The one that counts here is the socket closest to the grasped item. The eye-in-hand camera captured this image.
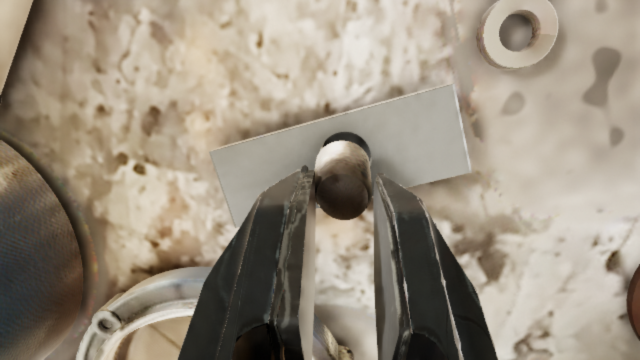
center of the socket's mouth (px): [345, 159]
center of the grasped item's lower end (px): [342, 165]
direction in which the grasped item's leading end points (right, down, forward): [0.07, -0.54, 0.84]
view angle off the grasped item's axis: 31°

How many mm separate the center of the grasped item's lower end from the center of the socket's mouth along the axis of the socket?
Unclear from nearly end-on: roughly 5 to 18 mm. A look from the side would settle it.
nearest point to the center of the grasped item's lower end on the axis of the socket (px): [344, 165]
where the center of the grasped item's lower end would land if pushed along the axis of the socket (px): [344, 160]

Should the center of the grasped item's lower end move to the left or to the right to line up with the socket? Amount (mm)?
right, 0.4 mm

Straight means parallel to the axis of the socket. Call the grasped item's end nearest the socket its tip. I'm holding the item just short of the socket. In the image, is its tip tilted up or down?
Up

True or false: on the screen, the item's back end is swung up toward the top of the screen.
False

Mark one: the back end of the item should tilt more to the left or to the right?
left

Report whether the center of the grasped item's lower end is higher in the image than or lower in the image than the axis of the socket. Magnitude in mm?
lower, 0.2 mm
